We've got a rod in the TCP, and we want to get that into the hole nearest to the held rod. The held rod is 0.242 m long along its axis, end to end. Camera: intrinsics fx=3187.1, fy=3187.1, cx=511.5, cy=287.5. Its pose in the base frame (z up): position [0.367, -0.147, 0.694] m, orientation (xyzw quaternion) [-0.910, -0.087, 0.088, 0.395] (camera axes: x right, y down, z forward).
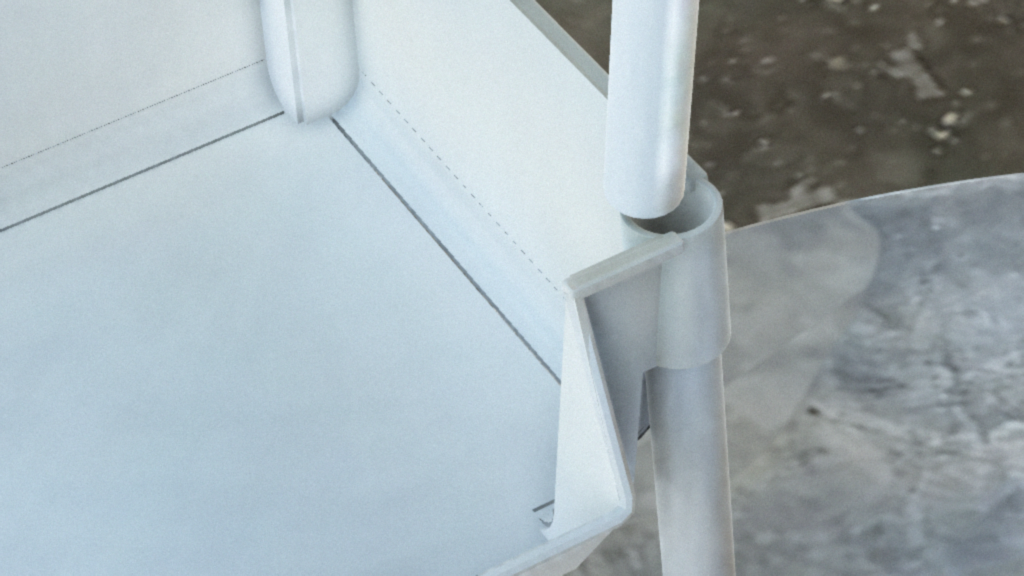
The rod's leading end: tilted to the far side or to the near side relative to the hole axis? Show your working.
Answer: If it were straight, the rod would be seen about 49° from end-on
It's seen about 43° from end-on
Its upper end leans 49 - 43 = 6° to the near side, so its leading end points to the far side
=> Far side

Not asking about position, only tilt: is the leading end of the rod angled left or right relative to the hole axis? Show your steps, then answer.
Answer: Leading end at [643, 189]
30 mm back along its center line: [651, 68]
If it were straight, that would be at [632, 56]
The difference has a component of 17.9 px right
At about 5.91 px/mm, that's 17.9 / 5.91 = 3.0 mm
Its upper end leans asin(3.0 / 30) = 6° that way, so its leading end points left
=> Left

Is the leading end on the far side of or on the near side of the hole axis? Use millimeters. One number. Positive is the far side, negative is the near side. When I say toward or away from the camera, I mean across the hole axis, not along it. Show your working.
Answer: Leading end at [643, 189], hole at [671, 205]
Gap along the axis ≈ 3.6 mm
Pushed straight in, it lands at [645, 205]
Its miss has a component of 2.4 px to the far side
Scale that way ≈ 3.72 px/mm
Offset = 2.4 / 3.72 = 0.6 mm
=> 0.6

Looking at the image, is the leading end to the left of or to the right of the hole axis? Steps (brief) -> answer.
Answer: Leading end at [643, 189], hole at [671, 205]
Gap along the axis ≈ 3.6 mm
Pushed straight in, it lands at [645, 205]
Its miss has a component of 25.8 px left
Scale that way ≈ 5.67 px/mm
Offset = 25.8 / 5.67 = 4.6 mm
=> Left

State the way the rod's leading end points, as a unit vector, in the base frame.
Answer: [-0.13, 0.08, -0.99]

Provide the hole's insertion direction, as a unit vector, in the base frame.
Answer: [0.00, 0.00, -1.00]

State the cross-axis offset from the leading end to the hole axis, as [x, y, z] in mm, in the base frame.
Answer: [4.6, 0.5, 0.0]

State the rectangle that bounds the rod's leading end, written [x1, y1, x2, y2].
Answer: [603, 160, 684, 219]

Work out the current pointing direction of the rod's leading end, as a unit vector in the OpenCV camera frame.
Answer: [-0.01, 0.66, 0.75]

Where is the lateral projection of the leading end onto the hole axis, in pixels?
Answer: [669, 190]

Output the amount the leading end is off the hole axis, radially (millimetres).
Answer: 4.6 mm
